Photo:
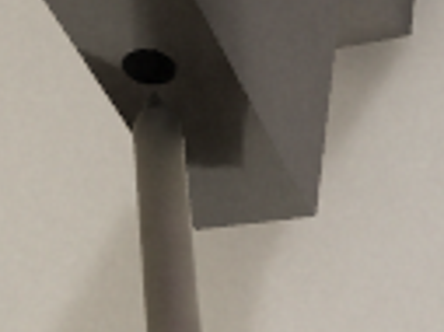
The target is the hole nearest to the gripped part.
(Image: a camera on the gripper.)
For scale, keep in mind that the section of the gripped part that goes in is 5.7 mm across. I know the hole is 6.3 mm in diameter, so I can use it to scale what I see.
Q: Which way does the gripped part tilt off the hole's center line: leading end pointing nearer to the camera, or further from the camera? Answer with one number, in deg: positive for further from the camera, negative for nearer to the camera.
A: 18
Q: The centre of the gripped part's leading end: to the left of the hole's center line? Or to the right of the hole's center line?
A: right
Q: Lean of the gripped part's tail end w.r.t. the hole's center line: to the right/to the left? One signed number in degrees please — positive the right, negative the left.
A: 8
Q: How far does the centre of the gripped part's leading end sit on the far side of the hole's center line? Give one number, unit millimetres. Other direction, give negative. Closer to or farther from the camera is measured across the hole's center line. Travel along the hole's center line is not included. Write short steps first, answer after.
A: Leading end at (154, 90), hole at (149, 67)
Gap along the axis ≈ 0.7 mm
Pushed straight in, it lands at (154, 85)
Its miss has a component of 17.2 px further from the camera
Scale that way ≈ 5.53 px/mm
Offset = 17.2 / 5.53 = 3.1 mm
Answer: 3.1
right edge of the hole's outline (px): (176, 72)
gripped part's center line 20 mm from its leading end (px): (162, 205)
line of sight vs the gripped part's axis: 36°
